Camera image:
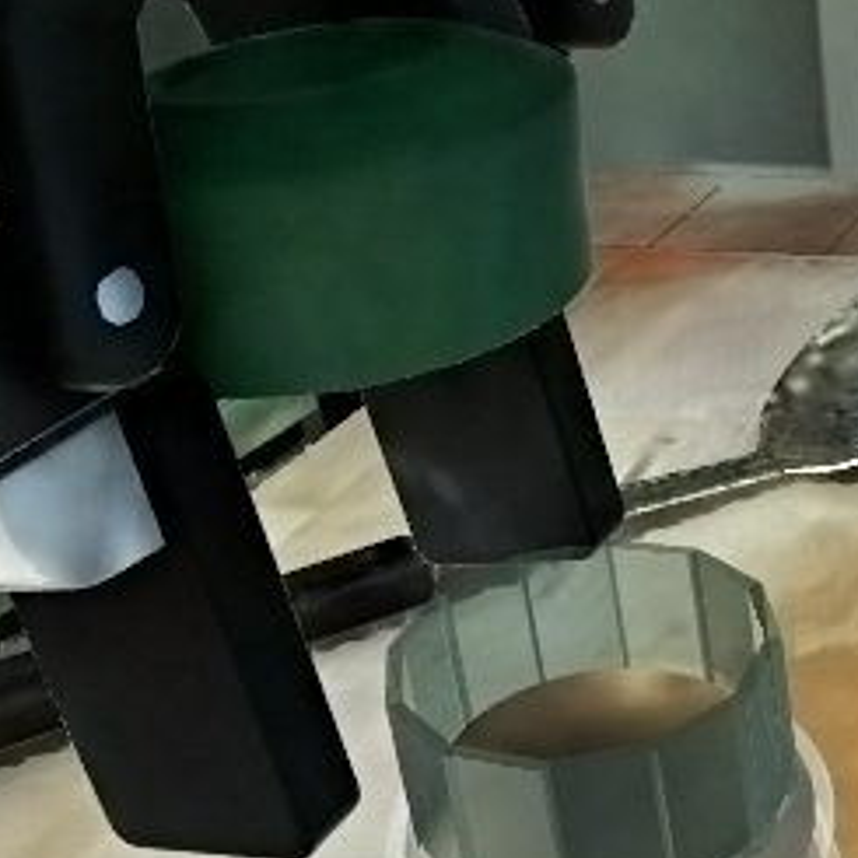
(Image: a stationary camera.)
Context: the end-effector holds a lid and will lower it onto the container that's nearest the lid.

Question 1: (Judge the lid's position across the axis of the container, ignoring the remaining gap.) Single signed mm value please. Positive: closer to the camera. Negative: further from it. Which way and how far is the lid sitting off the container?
-4.7

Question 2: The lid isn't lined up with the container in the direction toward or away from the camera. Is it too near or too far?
Too far

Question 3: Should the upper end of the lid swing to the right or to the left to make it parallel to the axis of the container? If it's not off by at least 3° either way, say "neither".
neither
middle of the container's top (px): (579, 642)
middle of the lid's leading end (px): (350, 294)
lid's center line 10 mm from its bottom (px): (327, 176)
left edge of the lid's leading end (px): (104, 337)
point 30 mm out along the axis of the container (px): (524, 323)
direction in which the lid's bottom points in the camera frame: [0.14, 0.92, 0.37]

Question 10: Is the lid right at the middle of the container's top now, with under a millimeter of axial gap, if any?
no
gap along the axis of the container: 33.5 mm
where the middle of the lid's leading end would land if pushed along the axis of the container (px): (425, 644)
